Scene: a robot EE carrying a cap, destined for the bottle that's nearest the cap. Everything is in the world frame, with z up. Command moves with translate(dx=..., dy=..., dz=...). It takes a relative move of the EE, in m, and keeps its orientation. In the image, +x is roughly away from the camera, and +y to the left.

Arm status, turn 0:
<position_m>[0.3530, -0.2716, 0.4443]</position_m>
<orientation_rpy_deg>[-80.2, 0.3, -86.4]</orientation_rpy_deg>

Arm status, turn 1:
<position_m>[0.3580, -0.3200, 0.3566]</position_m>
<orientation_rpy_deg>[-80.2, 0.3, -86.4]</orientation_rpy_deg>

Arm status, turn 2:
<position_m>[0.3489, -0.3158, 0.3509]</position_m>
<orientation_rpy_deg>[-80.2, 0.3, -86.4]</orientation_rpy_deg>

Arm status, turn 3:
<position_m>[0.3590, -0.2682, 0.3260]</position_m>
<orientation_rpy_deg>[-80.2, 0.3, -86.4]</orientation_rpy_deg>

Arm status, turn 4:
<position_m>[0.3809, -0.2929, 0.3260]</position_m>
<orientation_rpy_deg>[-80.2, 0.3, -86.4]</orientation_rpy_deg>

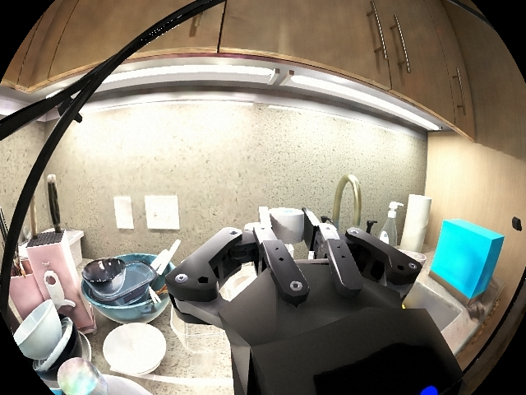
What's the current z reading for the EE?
0.3260
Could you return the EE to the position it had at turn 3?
translate(dx=-0.0219, dy=0.0247, dz=0.0000)
